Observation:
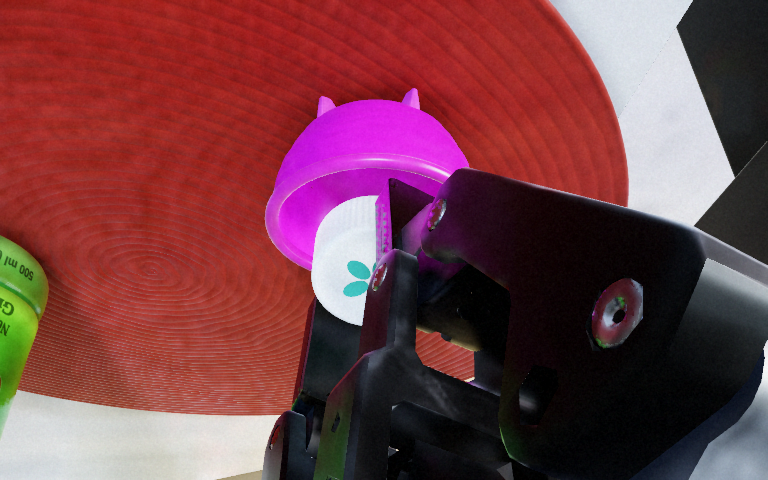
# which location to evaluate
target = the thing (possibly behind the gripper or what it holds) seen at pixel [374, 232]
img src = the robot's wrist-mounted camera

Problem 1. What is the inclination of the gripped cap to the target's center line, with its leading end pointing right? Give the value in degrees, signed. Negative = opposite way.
-1
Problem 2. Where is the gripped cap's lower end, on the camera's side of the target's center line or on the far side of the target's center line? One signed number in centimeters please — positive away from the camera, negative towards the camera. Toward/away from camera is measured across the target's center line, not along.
-0.63
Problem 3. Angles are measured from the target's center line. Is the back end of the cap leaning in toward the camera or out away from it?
toward
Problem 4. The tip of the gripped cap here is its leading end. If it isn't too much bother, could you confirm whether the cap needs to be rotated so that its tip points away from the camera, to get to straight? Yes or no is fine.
No
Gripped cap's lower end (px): [373, 244]
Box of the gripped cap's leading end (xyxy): [315, 193, 430, 290]
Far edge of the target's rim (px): [374, 280]
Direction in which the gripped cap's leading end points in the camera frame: [-0.02, -0.54, 0.84]
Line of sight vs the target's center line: 56°
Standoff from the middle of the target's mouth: 0.80 cm
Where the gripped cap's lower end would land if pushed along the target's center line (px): [373, 219]
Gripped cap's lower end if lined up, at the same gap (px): [374, 257]
